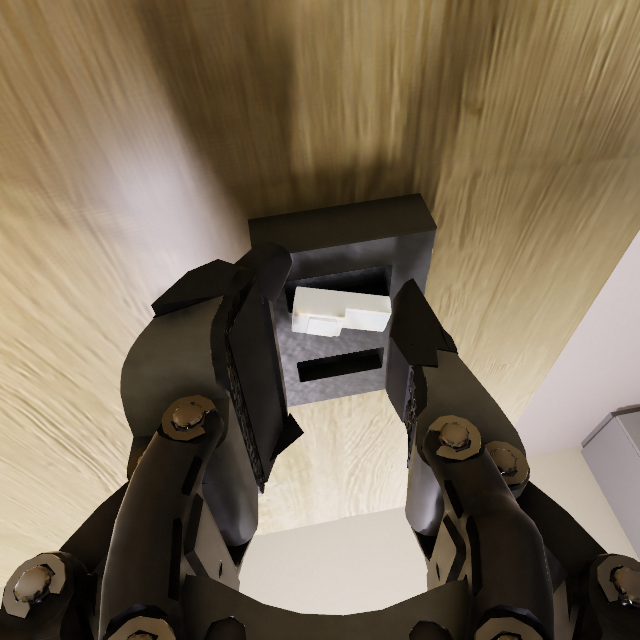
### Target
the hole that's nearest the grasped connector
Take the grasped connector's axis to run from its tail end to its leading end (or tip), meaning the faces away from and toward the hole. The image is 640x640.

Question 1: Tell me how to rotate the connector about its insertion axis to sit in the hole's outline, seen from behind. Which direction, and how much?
Counterclockwise, 11 degrees
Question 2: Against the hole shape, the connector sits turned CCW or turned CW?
CW
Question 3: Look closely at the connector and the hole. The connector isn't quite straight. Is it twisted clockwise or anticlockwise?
clockwise
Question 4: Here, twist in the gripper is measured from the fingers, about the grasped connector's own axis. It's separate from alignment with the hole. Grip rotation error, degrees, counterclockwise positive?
-12°
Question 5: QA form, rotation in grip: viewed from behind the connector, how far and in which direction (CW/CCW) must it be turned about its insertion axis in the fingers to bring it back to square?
12° CCW
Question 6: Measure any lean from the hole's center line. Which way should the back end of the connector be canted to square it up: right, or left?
It should be canted right.
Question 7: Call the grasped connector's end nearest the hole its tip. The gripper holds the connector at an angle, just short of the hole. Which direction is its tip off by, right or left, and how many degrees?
Right, 11 degrees
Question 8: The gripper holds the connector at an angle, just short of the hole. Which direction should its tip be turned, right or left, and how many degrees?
Left, 11 degrees
